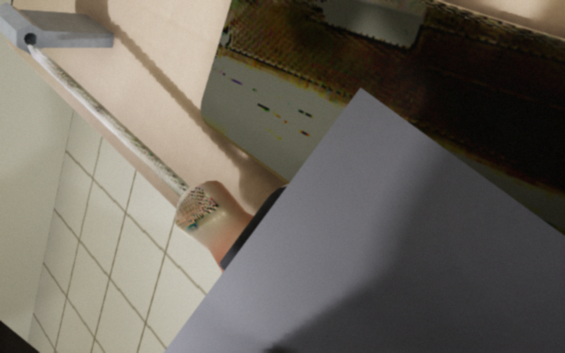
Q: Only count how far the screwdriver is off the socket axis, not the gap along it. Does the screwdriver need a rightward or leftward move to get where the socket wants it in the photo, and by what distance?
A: Rightward, 2.7 mm
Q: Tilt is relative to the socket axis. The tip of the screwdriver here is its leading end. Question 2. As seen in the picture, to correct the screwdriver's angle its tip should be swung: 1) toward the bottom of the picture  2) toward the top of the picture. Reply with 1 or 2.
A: 1
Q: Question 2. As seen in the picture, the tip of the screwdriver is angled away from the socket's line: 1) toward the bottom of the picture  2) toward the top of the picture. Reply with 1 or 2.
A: 2
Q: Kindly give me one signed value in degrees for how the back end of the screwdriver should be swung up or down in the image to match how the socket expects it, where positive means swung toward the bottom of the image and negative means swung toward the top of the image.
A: -8°
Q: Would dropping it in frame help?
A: No
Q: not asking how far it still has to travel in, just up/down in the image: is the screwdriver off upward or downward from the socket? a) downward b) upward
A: a
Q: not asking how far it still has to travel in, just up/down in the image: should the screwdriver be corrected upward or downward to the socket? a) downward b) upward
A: b
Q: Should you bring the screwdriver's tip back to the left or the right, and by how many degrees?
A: The right, 5°
